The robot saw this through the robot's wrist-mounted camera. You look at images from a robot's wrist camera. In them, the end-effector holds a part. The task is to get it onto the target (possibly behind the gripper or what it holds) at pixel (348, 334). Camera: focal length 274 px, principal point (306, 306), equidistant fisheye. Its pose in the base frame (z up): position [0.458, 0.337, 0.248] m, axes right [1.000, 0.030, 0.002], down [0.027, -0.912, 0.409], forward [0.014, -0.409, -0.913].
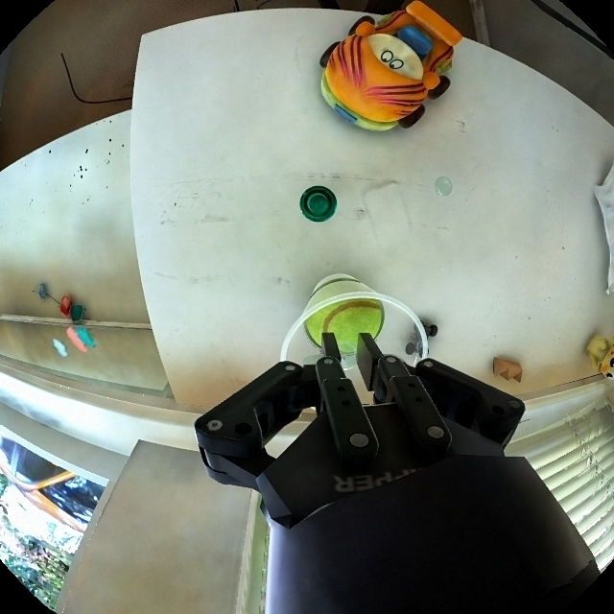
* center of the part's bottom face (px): (343, 354)
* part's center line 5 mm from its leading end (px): (344, 357)
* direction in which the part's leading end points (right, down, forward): [-0.03, -0.33, 0.94]
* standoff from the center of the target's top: 28.0 mm
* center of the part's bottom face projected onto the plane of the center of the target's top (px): (339, 333)
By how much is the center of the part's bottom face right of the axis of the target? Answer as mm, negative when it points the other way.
-6.8
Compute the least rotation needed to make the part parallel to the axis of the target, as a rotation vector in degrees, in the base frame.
[5, -1, 0]
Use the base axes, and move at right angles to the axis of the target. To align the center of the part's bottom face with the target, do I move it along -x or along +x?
+x
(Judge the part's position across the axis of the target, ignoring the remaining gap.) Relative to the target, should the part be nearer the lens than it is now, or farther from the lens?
Farther
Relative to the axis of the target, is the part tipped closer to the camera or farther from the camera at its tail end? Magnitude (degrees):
closer, 5 deg
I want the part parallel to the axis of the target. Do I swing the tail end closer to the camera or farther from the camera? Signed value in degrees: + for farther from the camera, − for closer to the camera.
5
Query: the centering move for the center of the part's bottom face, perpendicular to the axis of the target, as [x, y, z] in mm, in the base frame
[7.4, -0.9, 0.0]
